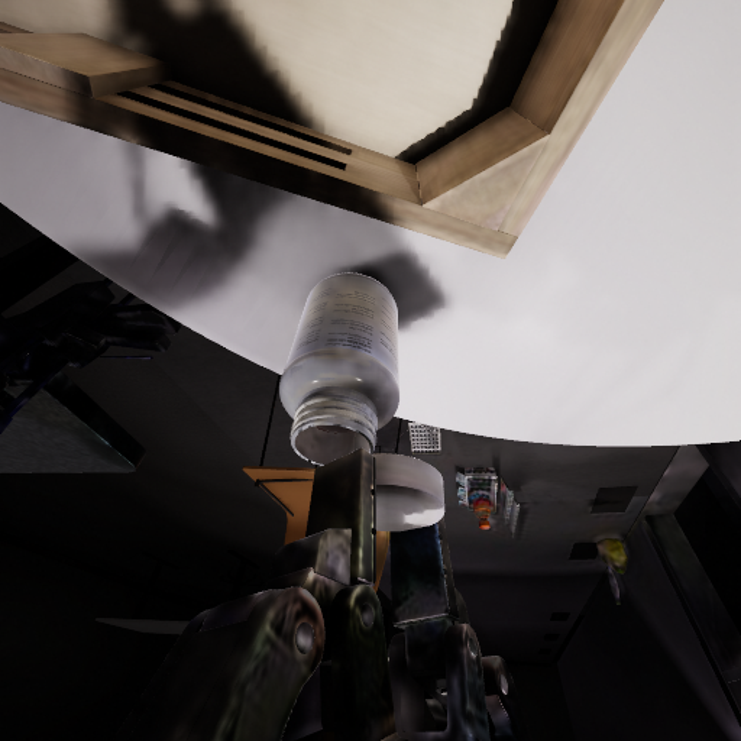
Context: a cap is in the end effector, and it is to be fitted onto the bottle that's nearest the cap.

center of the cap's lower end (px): [387, 481]
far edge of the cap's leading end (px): [382, 504]
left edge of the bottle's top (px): [290, 443]
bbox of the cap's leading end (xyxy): [333, 453, 442, 504]
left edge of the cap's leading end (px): [333, 476]
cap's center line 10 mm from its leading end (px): [386, 508]
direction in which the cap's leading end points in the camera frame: [0.06, -0.71, 0.70]
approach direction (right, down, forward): [0.05, -0.71, 0.70]
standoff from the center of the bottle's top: 16 mm
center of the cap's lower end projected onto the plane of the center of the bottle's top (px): [388, 443]
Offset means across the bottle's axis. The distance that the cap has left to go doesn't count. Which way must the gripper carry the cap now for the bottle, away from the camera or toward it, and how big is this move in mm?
Away from the camera, 6 mm.
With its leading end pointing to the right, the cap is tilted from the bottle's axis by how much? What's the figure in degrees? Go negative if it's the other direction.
1
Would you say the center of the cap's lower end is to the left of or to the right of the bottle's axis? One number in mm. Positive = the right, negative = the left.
22
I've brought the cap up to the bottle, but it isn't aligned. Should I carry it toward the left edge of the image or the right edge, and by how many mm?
The left edge, 22 mm
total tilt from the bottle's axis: 1°
